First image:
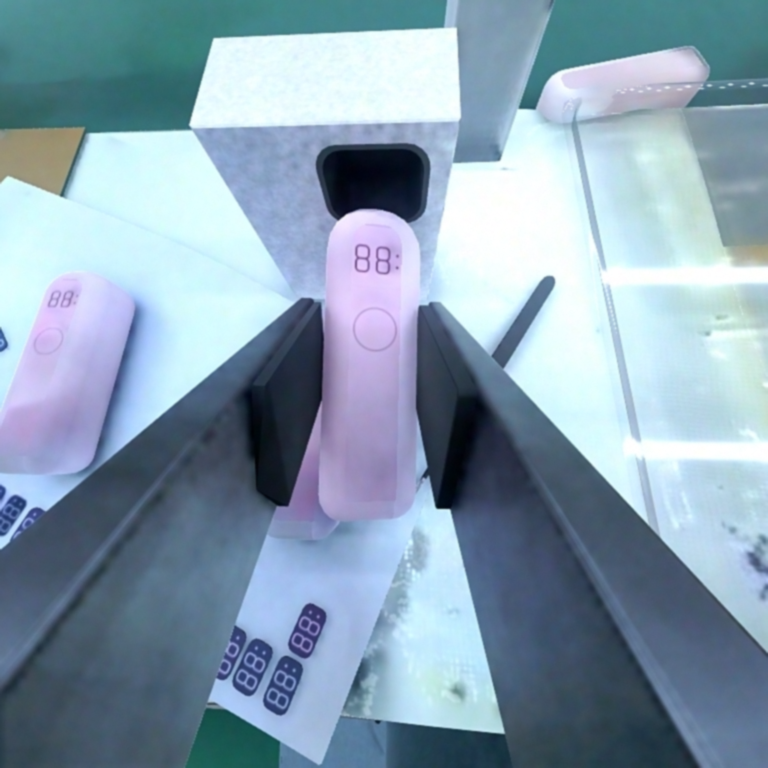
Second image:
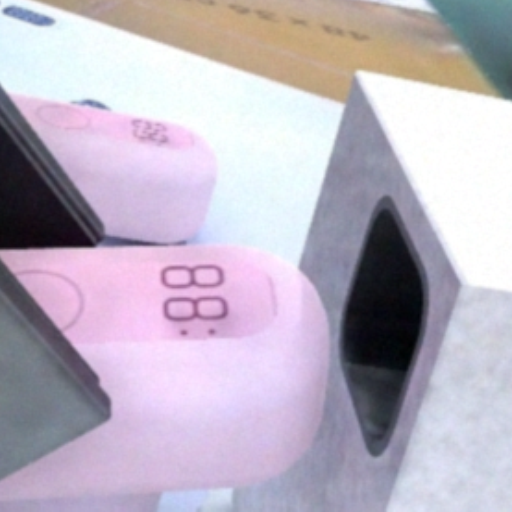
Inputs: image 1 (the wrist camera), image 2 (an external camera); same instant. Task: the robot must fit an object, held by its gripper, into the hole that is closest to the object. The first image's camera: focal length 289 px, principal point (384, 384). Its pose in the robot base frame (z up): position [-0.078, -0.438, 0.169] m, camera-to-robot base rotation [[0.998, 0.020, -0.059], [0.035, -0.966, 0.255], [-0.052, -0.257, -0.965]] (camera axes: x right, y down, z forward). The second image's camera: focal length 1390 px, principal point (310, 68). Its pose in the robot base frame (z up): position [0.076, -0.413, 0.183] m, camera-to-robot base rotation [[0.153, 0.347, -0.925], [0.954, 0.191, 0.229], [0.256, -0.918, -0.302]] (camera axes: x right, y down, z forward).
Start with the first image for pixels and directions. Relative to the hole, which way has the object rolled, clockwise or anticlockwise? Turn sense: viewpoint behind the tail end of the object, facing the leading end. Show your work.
Across its leading end, its midline runs from (351, 220) to (394, 225)
Matched to the hole, that would run from (352, 223) to (394, 223)
So it's rolled about 13° clockwise
So: Clockwise

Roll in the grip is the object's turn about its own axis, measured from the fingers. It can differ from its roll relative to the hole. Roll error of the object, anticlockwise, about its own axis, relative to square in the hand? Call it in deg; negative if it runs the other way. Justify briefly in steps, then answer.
Across its leading end, its midline runs from (351, 220) to (394, 225)
Square in the fingers, that would run from (351, 222) to (394, 224)
So it's rolled about 8° clockwise
So: -8

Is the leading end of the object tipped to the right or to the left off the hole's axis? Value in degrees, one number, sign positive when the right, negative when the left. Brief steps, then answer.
Leading end at (373, 223)
50 mm back along its center line: (369, 368)
If it were straight, that would be at (365, 361)
The difference has a component of 4.1 px to the right
At about 3.16 px/mm, that's 4.1 / 3.16 = 1.3 mm
Its tail end leans asin(1.3 / 50) = 1° that way, so its leading end points to the left
So: -1

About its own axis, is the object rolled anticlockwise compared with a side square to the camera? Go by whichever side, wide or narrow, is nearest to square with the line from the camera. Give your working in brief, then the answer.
Across its leading end, its midline runs from (351, 220) to (394, 225)
Square to the camera, that would run from (351, 222) to (394, 224)
So it's rolled about 7° clockwise
So: No

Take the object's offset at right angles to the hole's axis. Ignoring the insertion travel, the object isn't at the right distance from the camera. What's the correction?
Bring it closer to the camera.

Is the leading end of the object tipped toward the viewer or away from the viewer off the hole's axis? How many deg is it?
Toward, 12°

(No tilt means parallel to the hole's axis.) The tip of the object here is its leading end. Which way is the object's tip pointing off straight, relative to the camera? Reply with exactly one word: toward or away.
toward
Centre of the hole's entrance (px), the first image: (374, 189)
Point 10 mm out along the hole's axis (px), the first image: (373, 214)
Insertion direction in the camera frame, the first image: [0.03, -0.97, 0.26]
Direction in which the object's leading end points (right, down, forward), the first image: [0.03, -1.00, 0.05]
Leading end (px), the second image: (324, 358)
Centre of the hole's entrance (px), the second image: (379, 320)
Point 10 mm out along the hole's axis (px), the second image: (310, 309)
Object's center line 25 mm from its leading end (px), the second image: (143, 366)
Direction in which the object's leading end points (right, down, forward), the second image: [0.99, -0.01, 0.16]
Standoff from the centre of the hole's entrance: 5.8 mm
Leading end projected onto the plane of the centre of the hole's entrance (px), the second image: (363, 364)
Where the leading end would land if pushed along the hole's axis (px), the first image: (374, 209)

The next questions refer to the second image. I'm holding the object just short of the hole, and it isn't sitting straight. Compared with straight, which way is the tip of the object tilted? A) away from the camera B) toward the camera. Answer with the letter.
B

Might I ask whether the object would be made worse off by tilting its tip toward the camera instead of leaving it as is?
Yes

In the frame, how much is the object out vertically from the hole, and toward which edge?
6.3 mm, toward the bottom edge

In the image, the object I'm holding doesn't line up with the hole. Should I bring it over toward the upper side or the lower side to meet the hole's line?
upper
